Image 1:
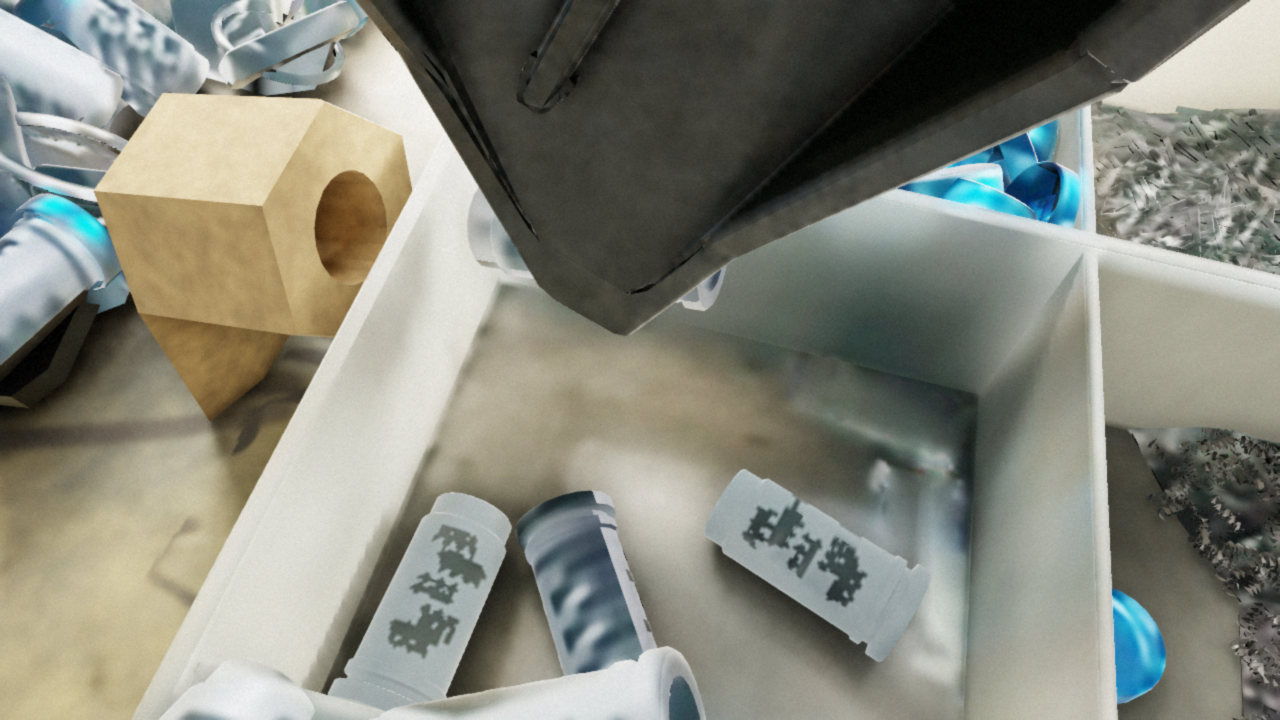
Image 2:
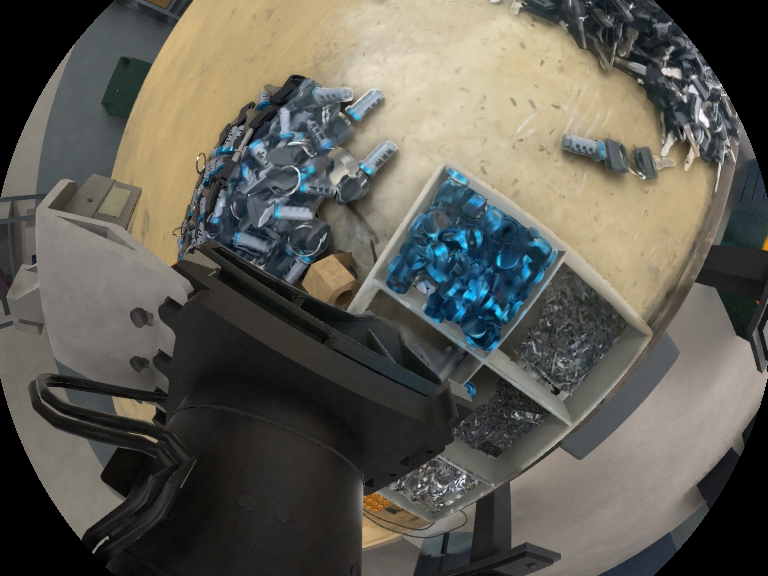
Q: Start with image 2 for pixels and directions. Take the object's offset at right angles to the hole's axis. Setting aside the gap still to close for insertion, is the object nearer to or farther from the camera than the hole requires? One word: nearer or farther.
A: nearer
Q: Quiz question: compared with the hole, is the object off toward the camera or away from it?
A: Toward it
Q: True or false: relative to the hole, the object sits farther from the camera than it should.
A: False
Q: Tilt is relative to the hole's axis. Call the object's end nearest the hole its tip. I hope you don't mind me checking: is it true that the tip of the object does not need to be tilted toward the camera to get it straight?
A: Yes
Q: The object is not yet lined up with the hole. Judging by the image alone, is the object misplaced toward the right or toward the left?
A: Toward the right
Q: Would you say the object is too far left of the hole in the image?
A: No
